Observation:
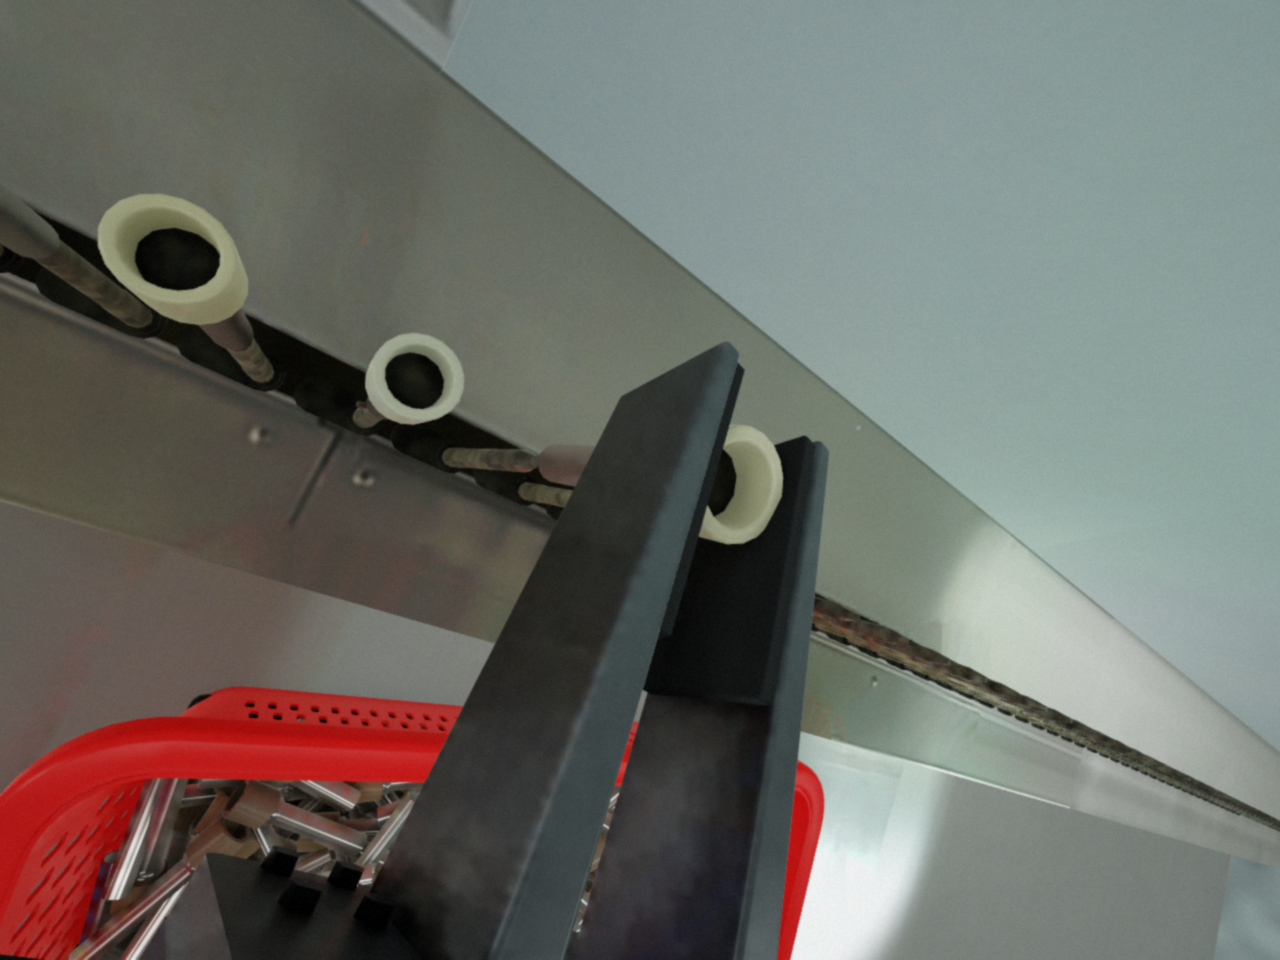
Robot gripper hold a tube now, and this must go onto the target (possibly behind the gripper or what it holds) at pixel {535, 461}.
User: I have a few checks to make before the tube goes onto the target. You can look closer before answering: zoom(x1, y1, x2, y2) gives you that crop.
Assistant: zoom(490, 420, 600, 530)
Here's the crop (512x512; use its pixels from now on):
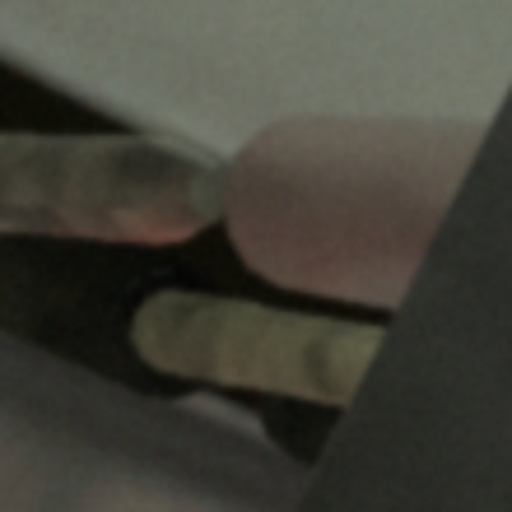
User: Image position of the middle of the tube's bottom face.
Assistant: [308, 201]
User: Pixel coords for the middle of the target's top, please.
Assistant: [213, 192]
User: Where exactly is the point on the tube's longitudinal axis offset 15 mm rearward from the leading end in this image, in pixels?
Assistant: [399, 212]
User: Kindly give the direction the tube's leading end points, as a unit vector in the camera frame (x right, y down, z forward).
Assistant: [-0.52, -0.07, 0.85]
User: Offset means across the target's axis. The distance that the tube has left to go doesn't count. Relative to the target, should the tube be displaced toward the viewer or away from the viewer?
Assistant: Away from the viewer
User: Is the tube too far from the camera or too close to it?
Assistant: Too close to the camera, by 3.8 mm.
